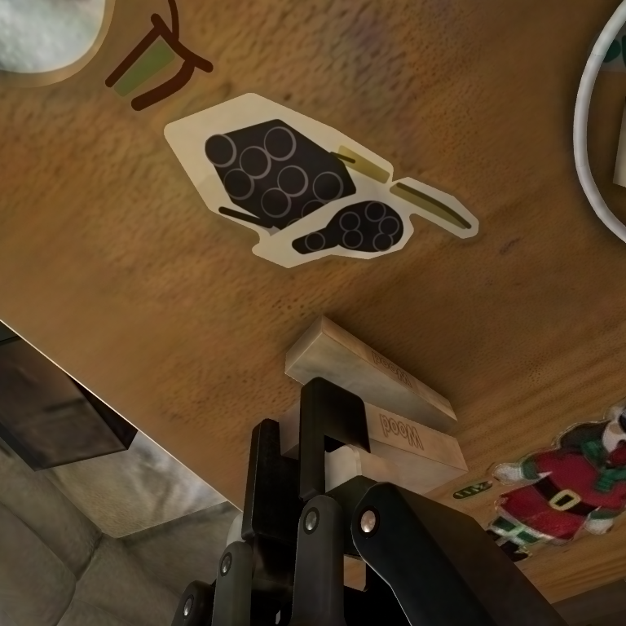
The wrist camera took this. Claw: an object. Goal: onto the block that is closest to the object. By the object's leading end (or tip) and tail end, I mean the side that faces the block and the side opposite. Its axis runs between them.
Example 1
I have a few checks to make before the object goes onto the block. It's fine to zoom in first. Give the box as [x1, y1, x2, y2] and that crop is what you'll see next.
[230, 250, 540, 560]
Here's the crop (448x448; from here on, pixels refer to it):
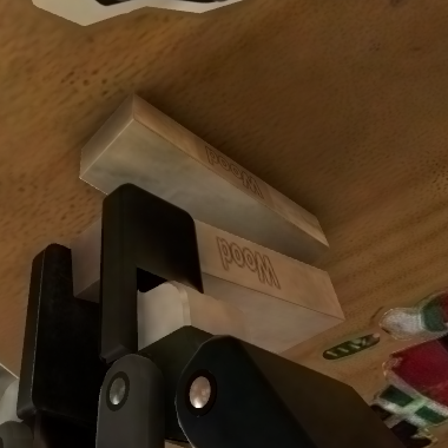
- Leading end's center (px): [208, 258]
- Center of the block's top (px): [209, 215]
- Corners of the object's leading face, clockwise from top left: [68, 242], [131, 192], [327, 271], [265, 306]
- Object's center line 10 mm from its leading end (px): [216, 293]
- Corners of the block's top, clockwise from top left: [133, 116], [333, 248], [273, 297], [76, 178]
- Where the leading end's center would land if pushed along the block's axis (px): [201, 223]
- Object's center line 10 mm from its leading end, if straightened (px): [213, 286]
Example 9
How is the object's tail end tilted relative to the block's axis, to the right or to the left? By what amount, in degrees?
2° right
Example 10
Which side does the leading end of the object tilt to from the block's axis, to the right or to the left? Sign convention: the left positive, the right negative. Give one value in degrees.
2
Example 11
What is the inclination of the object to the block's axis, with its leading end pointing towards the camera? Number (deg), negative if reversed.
18
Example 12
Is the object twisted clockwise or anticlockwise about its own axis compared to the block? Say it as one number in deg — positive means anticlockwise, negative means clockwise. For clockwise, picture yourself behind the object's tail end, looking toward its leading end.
-1
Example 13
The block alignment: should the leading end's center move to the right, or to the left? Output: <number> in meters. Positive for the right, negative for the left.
0.0027
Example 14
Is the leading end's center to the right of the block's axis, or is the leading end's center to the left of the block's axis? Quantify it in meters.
0.0027 m left
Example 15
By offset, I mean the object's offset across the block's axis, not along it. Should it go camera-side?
Yes.
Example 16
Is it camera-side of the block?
No.
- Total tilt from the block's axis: 18°
